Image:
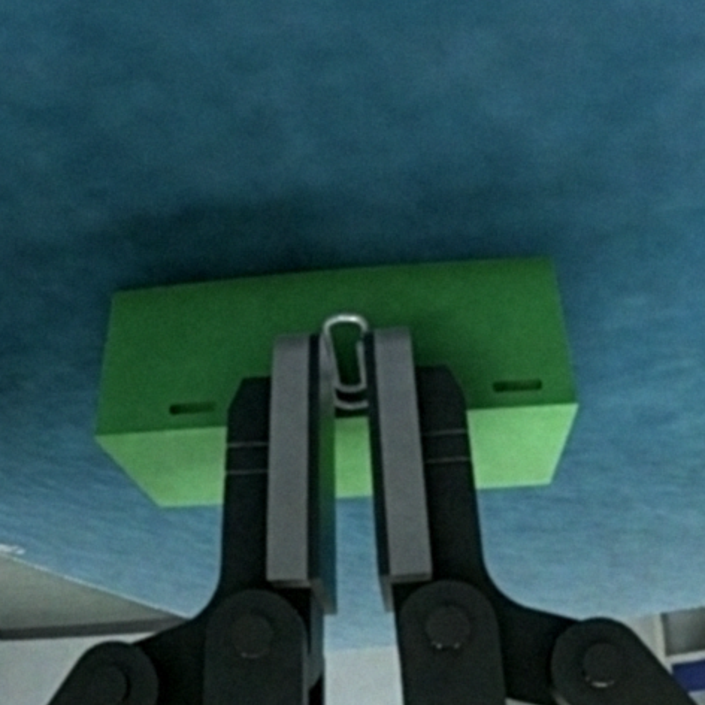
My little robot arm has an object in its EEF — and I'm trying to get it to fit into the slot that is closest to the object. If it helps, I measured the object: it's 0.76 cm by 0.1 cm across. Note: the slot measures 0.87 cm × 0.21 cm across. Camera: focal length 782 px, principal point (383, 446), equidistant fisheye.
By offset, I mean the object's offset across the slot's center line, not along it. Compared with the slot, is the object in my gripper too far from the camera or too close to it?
It's too close to the camera.
